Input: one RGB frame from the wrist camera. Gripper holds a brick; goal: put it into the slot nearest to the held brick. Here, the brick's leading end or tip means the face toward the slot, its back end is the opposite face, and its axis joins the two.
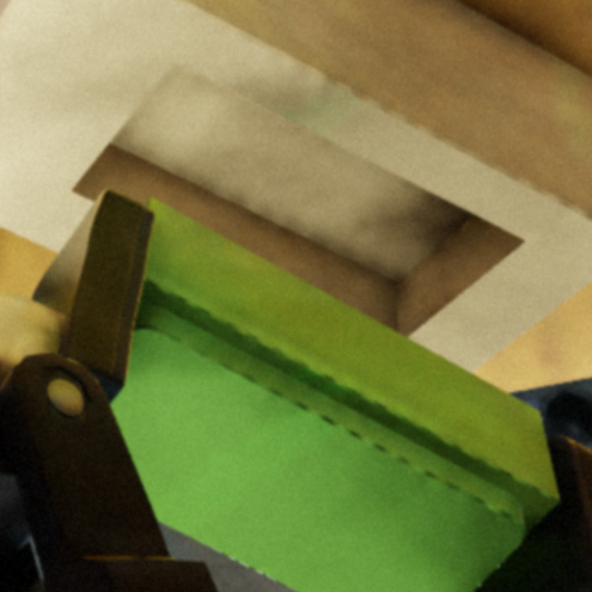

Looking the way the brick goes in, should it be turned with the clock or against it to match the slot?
With it
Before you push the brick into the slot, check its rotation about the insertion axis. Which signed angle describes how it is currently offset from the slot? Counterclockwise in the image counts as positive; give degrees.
+1.5°
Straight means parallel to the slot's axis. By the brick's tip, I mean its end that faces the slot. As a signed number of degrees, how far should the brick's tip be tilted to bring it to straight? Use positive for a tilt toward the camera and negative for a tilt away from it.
+16.0°
